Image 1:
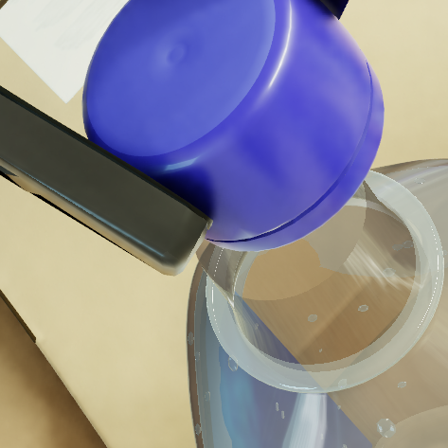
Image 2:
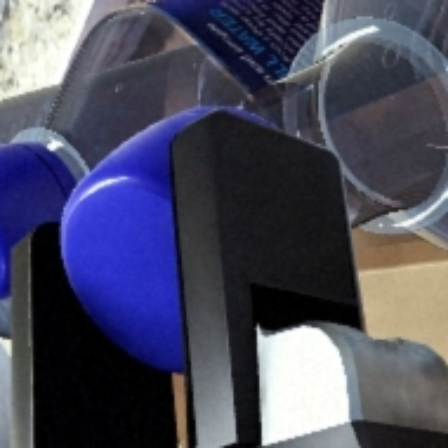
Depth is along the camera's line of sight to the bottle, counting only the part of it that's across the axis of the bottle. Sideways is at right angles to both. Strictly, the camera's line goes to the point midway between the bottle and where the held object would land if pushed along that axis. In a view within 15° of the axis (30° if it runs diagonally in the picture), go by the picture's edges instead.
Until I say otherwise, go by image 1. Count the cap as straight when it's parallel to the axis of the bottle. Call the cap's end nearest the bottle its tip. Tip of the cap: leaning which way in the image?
Right

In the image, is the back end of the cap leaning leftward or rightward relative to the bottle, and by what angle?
Leftward, 10°

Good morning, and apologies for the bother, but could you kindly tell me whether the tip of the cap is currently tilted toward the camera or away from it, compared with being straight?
Toward

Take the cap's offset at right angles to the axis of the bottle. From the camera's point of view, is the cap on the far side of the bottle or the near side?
The far side

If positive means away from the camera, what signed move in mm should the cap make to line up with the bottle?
-3.5 mm

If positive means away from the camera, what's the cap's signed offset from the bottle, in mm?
+3.5 mm

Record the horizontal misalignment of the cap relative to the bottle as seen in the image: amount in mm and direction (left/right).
5.2 mm right

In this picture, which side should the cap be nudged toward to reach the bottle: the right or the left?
It should be nudged toward the left.
